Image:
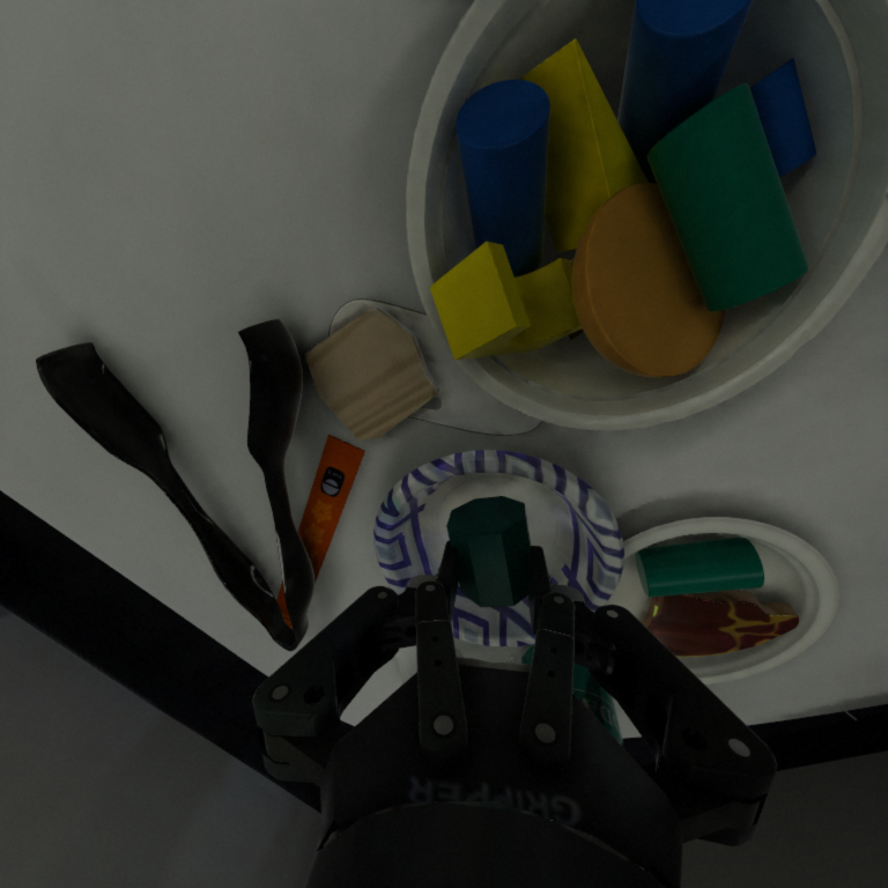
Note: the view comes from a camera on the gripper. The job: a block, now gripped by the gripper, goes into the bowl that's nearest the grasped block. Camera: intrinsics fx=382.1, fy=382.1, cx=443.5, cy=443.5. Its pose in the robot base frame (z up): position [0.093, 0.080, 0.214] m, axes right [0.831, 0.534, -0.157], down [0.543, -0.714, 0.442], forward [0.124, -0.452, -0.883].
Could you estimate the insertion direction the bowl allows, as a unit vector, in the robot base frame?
[0.00, 0.00, -1.00]
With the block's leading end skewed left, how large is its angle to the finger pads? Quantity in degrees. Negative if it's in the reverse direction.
-2
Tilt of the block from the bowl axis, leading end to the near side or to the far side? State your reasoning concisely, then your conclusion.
Leading end at (494, 529)
30 mm back along its center line: (491, 561)
If it were straight, that would be at (491, 568)
The difference has a component of 6.8 px to the near side
At about 1.56 px/mm, that's 6.8 / 1.56 = 4.4 mm
Its rear end leans asin(4.4 / 30) = 8° that way, so its leading end points to the far side
=> Far side
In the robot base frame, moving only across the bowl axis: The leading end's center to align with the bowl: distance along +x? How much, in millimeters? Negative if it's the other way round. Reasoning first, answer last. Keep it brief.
Move right ≈ -0.5 mm, along [0.84, 0.55, 0.00]
Move to the far side ≈ 31.9 mm, along [0.55, -0.84, 0.00]
x: -0.5 × 0.84 + 31.9 × 0.55 = 17.1 mm
=> +17.1
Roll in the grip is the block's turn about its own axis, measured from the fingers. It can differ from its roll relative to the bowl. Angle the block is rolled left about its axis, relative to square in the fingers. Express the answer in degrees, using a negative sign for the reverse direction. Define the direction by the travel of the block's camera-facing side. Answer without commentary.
+11
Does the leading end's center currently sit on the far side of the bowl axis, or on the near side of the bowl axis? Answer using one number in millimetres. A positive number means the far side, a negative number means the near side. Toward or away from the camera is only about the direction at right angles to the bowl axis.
-31.9
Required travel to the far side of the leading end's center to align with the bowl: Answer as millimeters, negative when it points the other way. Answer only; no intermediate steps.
+31.9
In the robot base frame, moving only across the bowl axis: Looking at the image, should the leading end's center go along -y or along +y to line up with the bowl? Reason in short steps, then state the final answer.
Move right ≈ -0.5 mm, along [0.84, 0.55, 0.00]
Move to the far side ≈ 31.9 mm, along [0.55, -0.84, 0.00]
y: -0.5 × 0.55 + 31.9 × -0.84 = -27.1 mm
=> -y
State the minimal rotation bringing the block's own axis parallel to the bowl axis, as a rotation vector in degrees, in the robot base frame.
[7, 5, 0]
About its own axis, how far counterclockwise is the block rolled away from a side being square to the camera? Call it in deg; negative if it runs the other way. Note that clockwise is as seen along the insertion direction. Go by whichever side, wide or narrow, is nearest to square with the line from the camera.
+13
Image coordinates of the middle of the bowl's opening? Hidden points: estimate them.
(491, 565)
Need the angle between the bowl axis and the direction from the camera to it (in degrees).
44
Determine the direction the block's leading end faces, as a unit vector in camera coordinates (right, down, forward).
[0.16, -0.31, 0.94]
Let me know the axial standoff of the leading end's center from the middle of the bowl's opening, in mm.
5.6
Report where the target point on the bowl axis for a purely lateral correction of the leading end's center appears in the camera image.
(490, 572)
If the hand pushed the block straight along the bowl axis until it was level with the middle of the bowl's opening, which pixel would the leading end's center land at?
(494, 523)
